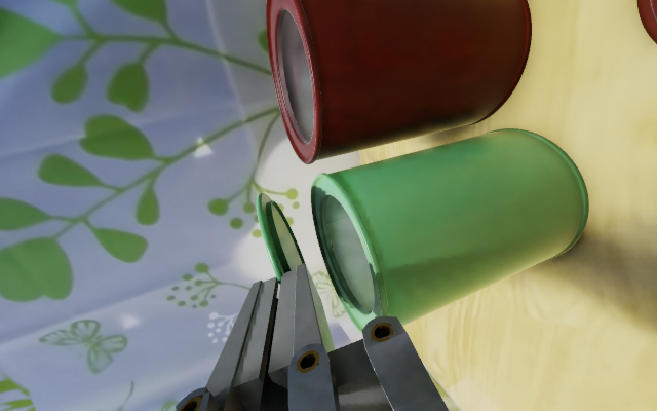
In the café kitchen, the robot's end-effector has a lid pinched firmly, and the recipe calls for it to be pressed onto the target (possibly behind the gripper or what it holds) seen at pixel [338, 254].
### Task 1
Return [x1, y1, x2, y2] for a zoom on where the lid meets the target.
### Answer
[200, 70, 500, 370]
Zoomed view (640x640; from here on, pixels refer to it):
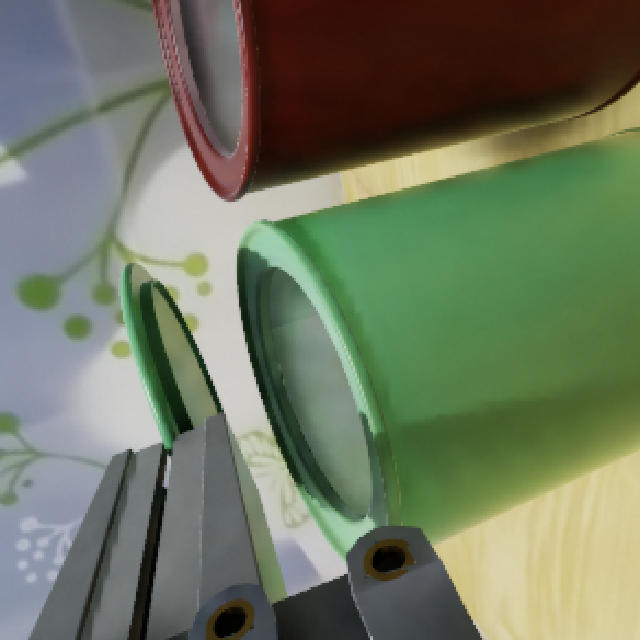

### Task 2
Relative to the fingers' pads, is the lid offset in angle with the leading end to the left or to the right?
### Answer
Right

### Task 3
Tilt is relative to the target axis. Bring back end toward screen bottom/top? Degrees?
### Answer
Toward screen top, 4°

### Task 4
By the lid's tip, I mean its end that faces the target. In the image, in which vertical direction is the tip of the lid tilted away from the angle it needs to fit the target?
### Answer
Up

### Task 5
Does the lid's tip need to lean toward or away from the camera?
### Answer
It needs to lean away from the camera.

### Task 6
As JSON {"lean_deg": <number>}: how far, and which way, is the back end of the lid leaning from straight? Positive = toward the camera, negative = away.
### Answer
{"lean_deg": -13}

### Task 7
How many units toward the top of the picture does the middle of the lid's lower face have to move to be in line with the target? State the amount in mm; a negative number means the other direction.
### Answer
-9.0

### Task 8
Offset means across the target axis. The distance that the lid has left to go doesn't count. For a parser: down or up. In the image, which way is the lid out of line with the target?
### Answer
up

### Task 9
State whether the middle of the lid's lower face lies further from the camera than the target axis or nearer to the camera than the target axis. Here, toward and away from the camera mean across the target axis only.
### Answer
Further
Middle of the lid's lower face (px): (202, 393)
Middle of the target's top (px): (295, 394)
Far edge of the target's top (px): (261, 402)
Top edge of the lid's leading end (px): (159, 281)
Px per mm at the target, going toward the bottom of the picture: 3.5
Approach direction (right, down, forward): [0.92, -0.27, 0.27]
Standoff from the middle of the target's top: 24.4 mm
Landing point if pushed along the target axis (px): (277, 368)
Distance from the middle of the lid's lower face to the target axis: 13.9 mm
